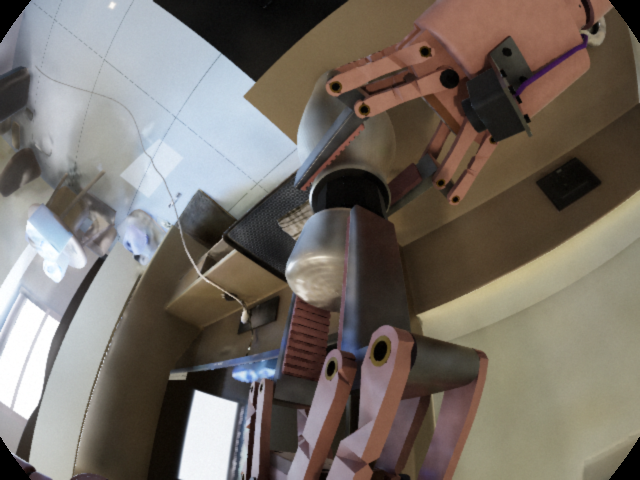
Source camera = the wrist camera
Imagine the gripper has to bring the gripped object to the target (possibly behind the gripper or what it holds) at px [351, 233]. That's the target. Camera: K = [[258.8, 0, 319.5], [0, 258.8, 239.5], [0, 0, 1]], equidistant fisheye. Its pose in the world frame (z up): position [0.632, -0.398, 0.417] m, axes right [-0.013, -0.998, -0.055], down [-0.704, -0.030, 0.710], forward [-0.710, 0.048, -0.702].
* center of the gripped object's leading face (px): (344, 241)
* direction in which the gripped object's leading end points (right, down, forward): [0.20, -0.70, 0.68]
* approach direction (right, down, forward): [0.06, -0.71, 0.70]
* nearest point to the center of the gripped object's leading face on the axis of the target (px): (352, 242)
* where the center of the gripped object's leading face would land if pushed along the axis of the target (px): (344, 233)
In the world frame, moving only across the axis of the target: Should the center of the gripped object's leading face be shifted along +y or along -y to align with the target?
-y
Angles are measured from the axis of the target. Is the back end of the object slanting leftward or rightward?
It slants leftward.
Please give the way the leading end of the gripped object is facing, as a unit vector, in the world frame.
[0.01, -0.15, -0.99]
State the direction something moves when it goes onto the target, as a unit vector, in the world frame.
[0.00, 0.00, -1.00]
